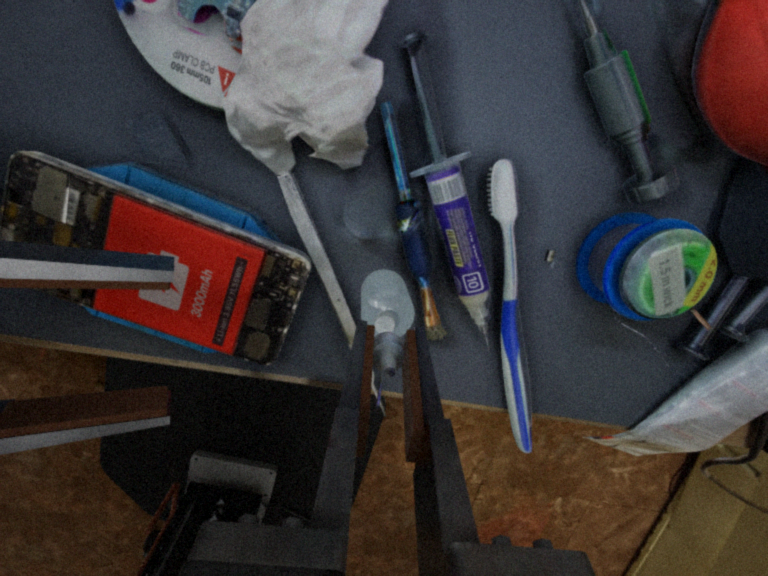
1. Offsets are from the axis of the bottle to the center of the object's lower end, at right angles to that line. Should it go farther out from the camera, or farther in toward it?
Farther out from the camera, 3.3 mm.

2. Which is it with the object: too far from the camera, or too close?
Too close to the camera, 3.3 mm.
